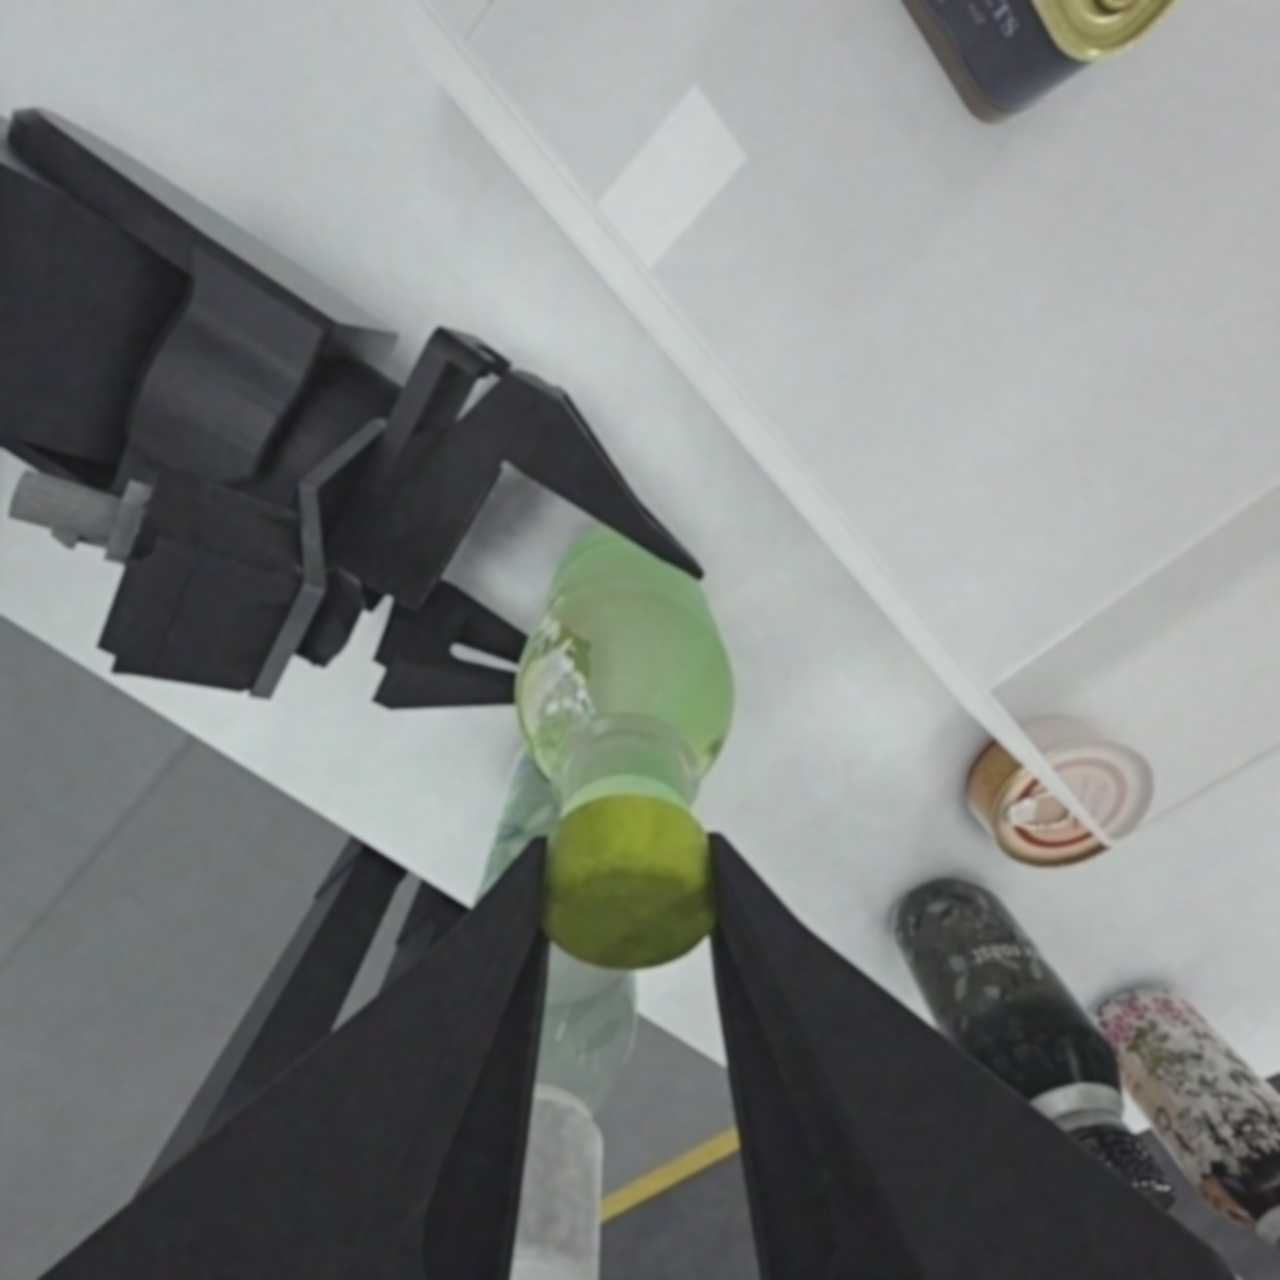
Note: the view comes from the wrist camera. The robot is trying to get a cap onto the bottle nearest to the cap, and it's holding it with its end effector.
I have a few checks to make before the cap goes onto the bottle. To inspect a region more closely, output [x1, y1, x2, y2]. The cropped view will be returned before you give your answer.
[500, 710, 730, 940]
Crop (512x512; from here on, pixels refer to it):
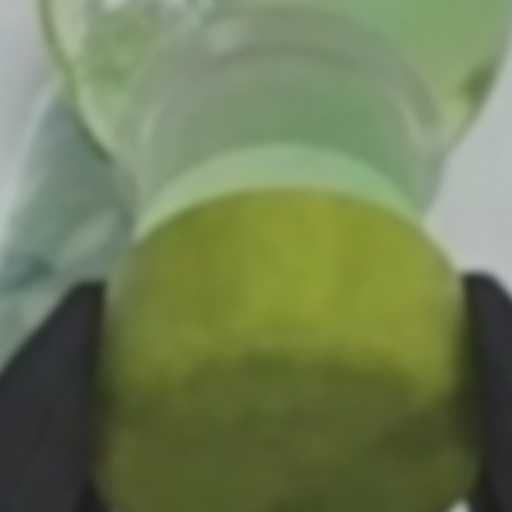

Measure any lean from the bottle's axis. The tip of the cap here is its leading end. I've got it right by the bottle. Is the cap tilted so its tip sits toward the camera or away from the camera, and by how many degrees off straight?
Tip toward the camera, 6°

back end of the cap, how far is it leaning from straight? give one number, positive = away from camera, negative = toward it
+6°

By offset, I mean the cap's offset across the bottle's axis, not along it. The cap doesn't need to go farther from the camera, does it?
No, it doesn't.

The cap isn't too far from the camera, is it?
Yes, it is.

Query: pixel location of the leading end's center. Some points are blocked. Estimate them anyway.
(285, 320)

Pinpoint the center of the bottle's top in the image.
(281, 267)

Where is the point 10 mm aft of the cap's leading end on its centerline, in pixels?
(285, 427)

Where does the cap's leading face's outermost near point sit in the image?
(283, 186)

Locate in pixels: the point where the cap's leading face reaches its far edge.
(287, 436)

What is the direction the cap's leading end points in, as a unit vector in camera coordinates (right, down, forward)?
[-0.02, -0.49, 0.87]

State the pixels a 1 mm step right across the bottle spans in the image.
11.6

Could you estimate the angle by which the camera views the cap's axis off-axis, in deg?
50°

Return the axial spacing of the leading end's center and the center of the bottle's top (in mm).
4.3 mm

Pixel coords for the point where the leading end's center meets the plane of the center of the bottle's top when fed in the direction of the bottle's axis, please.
(285, 283)

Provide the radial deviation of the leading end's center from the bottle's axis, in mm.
1.8 mm
